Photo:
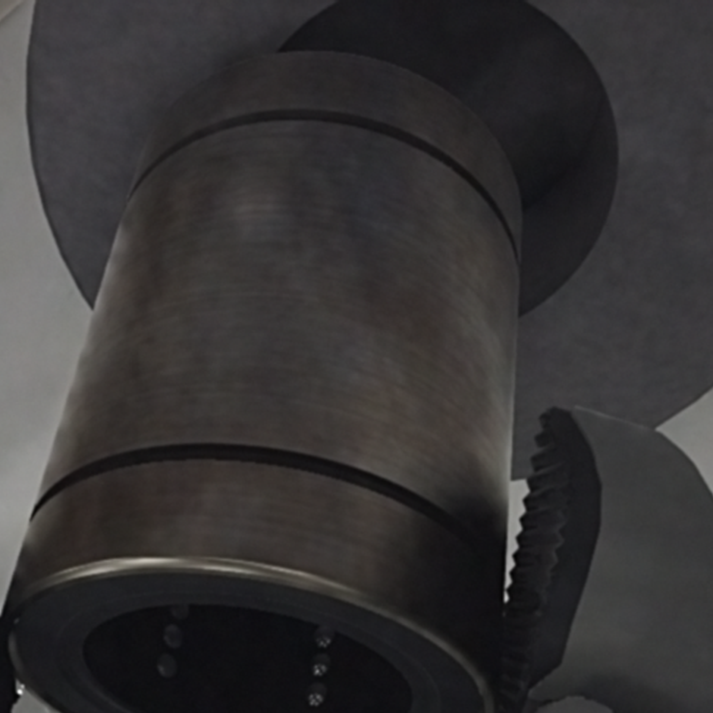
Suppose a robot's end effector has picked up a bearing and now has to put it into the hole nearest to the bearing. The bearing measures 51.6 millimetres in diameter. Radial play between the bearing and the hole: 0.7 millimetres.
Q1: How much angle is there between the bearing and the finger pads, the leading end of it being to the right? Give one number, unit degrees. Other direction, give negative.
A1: 7

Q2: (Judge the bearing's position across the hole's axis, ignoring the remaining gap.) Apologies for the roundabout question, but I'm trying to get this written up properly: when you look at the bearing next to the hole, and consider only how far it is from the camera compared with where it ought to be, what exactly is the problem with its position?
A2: It's too far from the camera

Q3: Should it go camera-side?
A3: Yes.

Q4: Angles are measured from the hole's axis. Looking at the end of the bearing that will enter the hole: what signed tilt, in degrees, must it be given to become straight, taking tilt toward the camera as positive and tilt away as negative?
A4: -15°

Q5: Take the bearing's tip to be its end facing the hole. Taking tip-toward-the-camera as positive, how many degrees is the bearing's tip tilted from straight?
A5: 15 degrees

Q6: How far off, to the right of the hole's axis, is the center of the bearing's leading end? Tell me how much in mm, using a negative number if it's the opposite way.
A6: -12.1
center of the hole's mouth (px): (421, 181)
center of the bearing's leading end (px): (325, 222)
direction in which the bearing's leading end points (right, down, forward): [0.14, -0.85, 0.50]
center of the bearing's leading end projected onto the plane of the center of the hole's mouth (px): (335, 180)
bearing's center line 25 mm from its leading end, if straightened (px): (302, 323)
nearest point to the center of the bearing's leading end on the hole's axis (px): (417, 224)
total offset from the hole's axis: 12.2 mm
